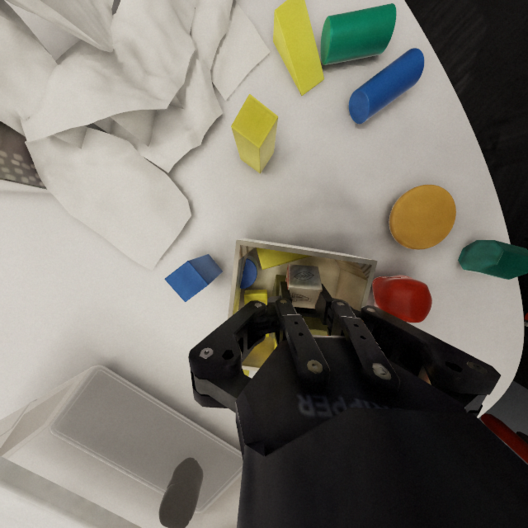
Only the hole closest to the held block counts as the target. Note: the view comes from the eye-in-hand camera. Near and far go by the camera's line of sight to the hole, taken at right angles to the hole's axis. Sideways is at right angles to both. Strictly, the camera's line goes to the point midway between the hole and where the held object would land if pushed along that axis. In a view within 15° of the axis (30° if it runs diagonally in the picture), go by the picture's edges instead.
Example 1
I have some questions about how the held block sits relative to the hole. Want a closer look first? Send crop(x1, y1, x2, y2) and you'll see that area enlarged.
crop(250, 260, 350, 360)
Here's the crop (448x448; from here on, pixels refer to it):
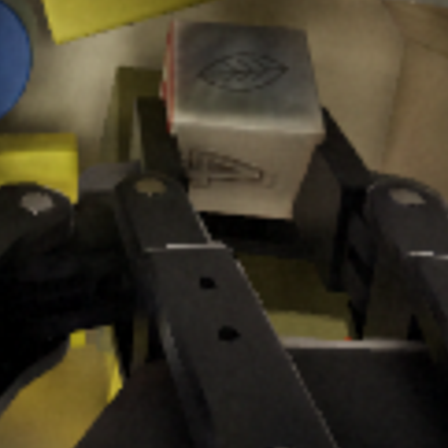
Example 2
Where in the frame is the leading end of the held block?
[220, 160]
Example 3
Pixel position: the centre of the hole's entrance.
[216, 174]
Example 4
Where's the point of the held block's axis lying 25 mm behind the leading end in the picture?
[238, 85]
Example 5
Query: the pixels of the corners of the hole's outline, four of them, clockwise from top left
[147, 112], [274, 127], [296, 245], [149, 228]
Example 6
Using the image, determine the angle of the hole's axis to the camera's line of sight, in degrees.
39°
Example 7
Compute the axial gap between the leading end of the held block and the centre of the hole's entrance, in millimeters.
5 mm
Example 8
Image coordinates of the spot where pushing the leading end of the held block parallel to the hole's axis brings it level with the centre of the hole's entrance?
[215, 172]
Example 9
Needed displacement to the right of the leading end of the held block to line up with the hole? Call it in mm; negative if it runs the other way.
0
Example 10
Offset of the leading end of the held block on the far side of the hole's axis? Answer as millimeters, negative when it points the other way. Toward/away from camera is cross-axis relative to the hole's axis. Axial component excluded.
0
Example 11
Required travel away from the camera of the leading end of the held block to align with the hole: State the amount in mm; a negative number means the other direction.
0
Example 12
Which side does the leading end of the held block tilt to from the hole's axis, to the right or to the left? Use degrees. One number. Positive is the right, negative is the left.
5
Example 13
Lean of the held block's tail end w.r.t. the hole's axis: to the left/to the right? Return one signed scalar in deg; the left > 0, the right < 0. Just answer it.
5
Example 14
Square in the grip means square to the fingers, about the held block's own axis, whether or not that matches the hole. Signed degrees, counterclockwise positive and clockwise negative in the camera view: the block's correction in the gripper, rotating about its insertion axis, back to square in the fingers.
3°
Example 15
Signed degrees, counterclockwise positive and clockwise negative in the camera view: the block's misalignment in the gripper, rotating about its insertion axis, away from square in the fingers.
-3°
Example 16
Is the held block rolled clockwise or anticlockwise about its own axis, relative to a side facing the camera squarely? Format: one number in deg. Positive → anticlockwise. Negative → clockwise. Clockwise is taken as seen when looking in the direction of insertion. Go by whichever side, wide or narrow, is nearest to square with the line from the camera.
13
